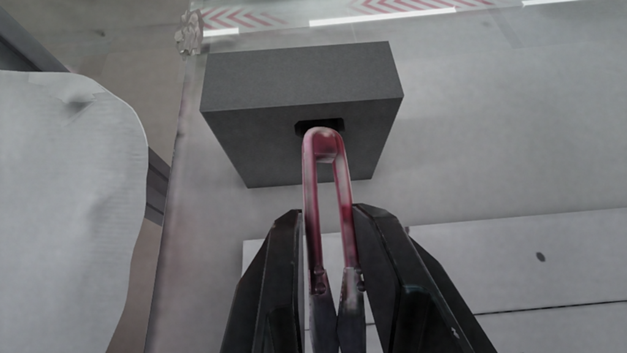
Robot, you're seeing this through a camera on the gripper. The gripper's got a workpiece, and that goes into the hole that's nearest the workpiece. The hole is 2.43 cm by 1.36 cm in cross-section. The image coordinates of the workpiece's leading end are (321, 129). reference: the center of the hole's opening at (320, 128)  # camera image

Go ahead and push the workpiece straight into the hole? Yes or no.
No. Turn the workpiece 13° anticlockwise, as seen from its back end. Then slide it straight in.

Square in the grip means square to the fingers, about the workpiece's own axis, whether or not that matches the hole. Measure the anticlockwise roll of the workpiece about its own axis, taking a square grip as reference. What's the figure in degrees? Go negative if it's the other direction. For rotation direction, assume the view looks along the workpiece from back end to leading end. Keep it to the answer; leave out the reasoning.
-14
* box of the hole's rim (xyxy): [293, 117, 346, 137]
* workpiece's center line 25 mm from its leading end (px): (325, 177)
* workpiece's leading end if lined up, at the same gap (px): (320, 130)
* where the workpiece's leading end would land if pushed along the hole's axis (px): (321, 127)
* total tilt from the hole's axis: 1°
